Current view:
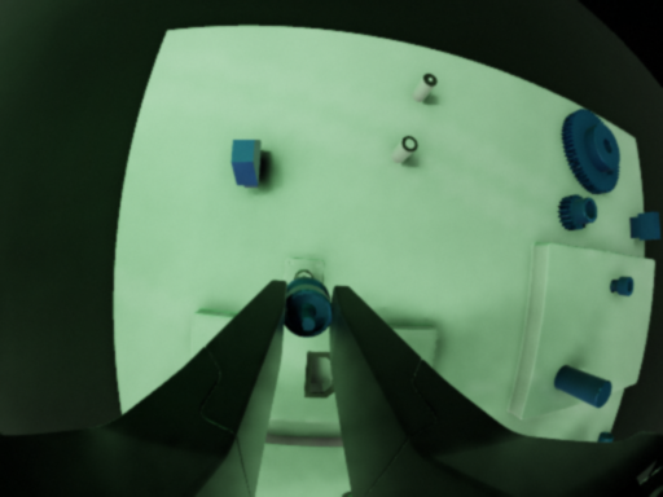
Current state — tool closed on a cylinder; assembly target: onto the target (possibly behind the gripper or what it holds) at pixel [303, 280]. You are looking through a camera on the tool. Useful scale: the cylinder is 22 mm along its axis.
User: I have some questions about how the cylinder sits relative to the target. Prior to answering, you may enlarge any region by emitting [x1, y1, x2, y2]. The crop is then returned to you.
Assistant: [240, 240, 370, 370]
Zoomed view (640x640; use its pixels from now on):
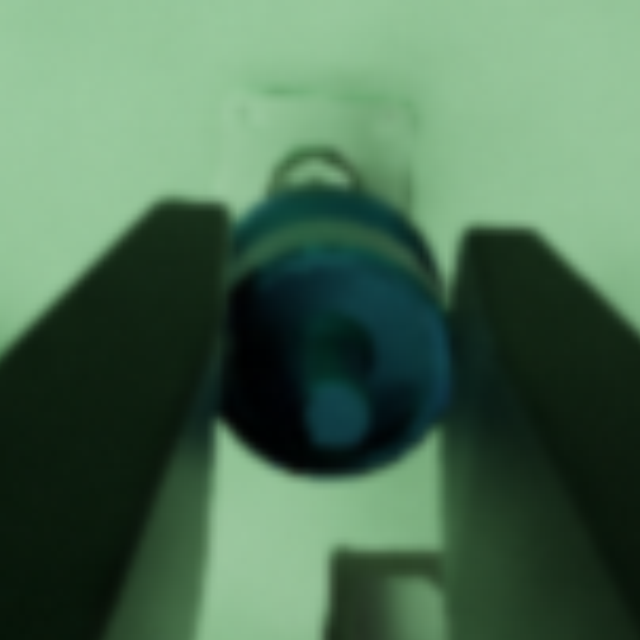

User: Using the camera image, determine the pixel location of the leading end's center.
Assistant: [324, 293]

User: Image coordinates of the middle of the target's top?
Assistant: [315, 201]

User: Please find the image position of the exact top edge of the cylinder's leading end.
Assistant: [324, 178]

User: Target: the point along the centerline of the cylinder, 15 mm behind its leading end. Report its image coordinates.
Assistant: [331, 367]

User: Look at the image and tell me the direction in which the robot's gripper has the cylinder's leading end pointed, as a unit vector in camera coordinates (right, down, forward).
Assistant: [-0.10, -0.11, 0.99]

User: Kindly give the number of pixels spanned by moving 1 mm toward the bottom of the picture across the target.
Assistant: 11.8

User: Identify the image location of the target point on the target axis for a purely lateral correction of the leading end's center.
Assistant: [316, 243]

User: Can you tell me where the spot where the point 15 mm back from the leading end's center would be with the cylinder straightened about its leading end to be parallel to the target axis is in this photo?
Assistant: [327, 333]

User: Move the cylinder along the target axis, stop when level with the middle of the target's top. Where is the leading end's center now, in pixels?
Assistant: [320, 238]

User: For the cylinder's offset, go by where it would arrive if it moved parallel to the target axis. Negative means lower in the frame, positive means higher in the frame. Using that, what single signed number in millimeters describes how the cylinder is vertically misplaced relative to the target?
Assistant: -3 mm

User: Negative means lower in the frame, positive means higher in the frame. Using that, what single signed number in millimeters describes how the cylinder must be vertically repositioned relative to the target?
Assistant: +3 mm

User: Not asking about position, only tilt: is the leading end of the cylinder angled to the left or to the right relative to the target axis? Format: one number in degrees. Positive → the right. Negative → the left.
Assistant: -1

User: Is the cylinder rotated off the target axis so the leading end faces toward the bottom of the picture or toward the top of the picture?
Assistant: Up

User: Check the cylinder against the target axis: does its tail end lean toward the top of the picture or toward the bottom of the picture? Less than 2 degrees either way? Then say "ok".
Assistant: Down
